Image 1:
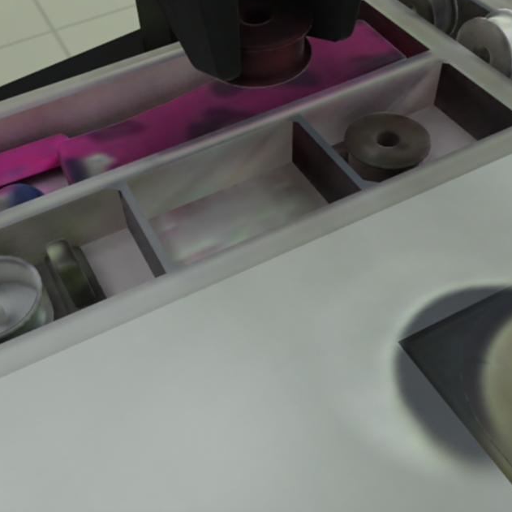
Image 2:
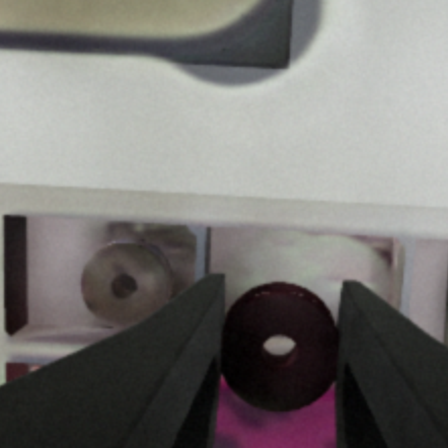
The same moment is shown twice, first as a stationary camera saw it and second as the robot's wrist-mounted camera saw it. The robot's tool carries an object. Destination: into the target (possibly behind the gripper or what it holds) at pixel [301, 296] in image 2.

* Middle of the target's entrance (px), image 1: (240, 185)
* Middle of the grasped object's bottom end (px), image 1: (256, 54)
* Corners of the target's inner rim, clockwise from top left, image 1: (124, 180), (292, 116), (362, 190), (175, 269)
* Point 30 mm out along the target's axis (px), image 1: (232, 73)
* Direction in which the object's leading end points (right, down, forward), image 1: [0.08, 0.68, 0.73]
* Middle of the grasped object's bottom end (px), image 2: (278, 338)
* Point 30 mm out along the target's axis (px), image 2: (310, 333)
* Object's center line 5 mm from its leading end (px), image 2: (279, 346)
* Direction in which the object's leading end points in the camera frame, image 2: [0.03, -0.18, 0.98]
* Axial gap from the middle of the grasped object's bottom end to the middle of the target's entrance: 31.8 mm
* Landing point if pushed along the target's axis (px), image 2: (276, 298)
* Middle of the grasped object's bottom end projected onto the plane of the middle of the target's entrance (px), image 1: (260, 174)
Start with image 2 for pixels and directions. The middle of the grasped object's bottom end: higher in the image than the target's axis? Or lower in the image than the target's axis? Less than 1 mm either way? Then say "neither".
neither
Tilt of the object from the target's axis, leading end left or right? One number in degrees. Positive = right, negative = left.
0.0
